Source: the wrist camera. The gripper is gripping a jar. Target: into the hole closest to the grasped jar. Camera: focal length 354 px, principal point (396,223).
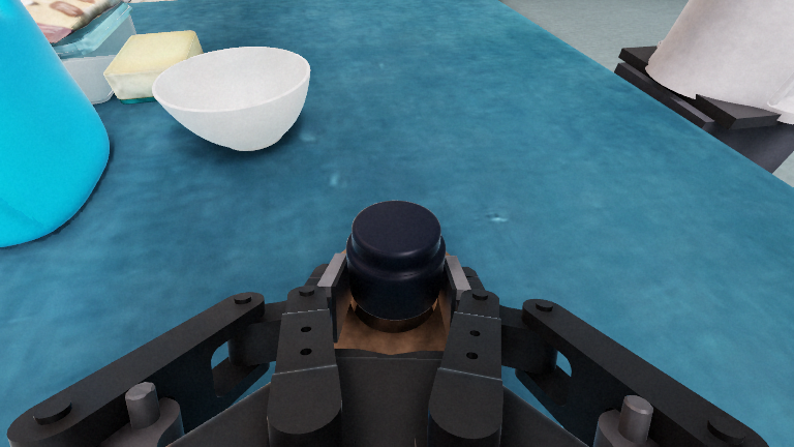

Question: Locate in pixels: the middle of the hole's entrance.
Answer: (393,292)

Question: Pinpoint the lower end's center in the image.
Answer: (395,285)

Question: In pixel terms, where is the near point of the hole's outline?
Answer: (394,333)

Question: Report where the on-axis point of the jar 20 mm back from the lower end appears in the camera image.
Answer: (395,252)

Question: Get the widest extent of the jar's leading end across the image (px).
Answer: 89

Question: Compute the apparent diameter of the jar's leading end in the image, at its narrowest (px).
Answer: 67

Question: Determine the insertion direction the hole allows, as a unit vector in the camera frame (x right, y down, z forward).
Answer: [0.00, 0.70, 0.72]

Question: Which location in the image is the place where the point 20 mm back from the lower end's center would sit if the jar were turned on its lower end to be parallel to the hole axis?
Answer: (395,257)

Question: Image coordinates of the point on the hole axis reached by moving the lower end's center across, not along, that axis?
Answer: (393,280)

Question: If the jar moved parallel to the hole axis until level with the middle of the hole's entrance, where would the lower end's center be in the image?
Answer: (395,296)

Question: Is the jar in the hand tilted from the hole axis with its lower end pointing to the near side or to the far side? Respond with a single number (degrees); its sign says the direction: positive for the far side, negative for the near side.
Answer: -8

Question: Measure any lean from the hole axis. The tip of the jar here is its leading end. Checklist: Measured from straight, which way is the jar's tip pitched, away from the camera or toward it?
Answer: The tip is pitched 8° toward the camera.

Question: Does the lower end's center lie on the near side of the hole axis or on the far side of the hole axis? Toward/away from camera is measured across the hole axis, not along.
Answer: near side

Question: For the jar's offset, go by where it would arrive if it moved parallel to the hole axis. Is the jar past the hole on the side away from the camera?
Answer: No

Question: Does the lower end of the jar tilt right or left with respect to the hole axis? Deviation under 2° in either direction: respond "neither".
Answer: neither
